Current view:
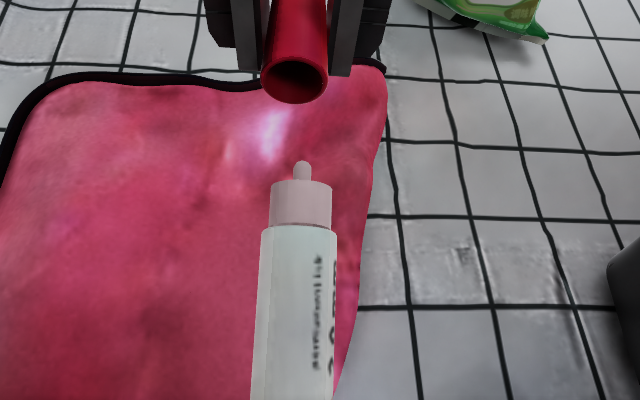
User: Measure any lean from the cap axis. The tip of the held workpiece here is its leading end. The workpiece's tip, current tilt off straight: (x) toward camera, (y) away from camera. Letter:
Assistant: x
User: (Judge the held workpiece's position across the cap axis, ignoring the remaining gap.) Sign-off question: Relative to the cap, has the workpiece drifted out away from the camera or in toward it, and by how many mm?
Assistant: In toward the camera, 3 mm
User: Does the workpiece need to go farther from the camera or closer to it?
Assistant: Farther from the camera, by 3 mm.
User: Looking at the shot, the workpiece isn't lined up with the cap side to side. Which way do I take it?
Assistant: Left
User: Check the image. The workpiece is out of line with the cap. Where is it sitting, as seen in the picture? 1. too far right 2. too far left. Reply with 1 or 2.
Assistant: 1
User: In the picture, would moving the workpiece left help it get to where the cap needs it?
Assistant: Yes
